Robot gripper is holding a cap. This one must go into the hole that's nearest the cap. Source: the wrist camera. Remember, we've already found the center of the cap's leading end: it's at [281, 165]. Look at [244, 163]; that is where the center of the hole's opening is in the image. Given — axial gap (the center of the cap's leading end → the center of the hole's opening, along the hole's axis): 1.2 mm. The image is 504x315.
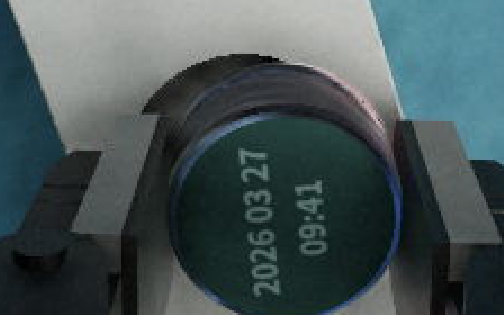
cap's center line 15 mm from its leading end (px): [285, 218]
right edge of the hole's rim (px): [359, 159]
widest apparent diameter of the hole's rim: 230 px
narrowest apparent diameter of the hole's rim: 212 px
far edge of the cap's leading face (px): [285, 265]
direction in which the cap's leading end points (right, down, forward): [0.00, -0.27, 0.96]
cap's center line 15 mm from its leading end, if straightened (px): [285, 217]
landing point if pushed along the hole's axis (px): [281, 162]
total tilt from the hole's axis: 0°
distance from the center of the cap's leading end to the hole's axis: 4.9 mm
